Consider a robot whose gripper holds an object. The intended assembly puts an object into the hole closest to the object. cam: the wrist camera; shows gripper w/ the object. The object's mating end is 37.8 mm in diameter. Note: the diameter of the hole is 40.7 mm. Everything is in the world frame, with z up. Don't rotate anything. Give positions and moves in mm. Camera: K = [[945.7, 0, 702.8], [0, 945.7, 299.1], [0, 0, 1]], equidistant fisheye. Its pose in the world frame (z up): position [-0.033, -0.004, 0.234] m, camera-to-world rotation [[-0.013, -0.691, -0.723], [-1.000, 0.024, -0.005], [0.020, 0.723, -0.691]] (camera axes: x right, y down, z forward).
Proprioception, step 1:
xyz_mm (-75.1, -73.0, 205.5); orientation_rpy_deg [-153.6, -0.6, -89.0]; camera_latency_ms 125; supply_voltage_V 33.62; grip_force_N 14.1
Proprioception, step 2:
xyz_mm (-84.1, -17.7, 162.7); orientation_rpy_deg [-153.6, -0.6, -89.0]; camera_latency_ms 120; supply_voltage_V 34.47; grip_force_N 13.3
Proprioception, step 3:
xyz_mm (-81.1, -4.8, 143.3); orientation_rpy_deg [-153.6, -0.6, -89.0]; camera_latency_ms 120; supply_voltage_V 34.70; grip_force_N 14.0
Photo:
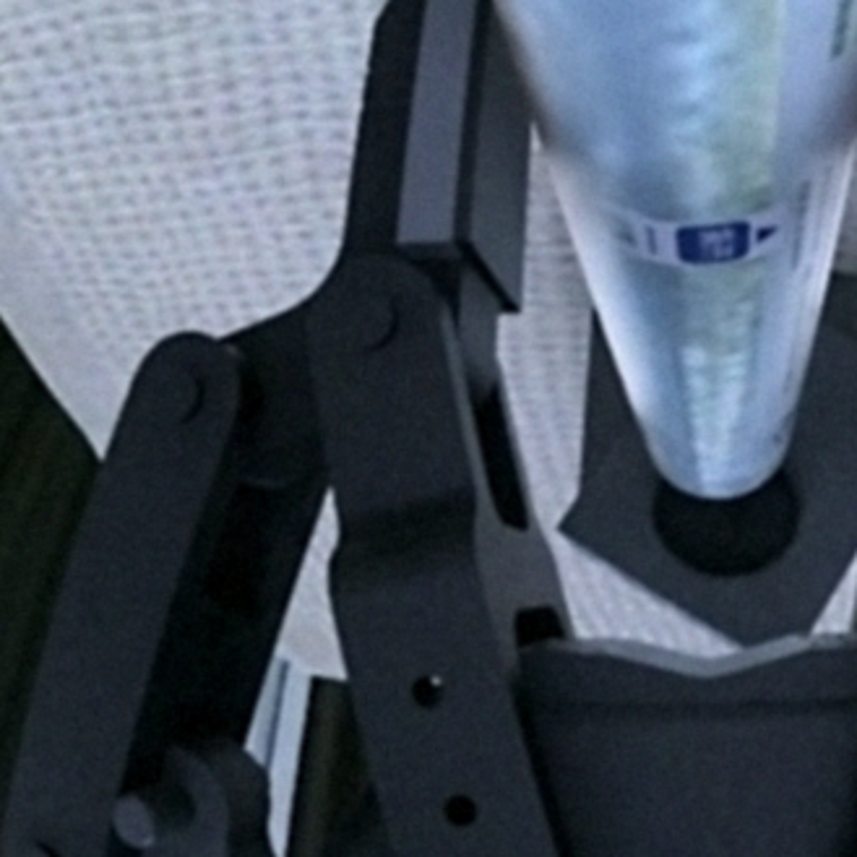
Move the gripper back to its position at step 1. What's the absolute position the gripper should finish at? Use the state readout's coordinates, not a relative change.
(-75.1, -73.0, 205.5)

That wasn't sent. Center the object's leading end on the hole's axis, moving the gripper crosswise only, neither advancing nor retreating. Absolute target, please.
(-87.4, -6.8, 160.2)
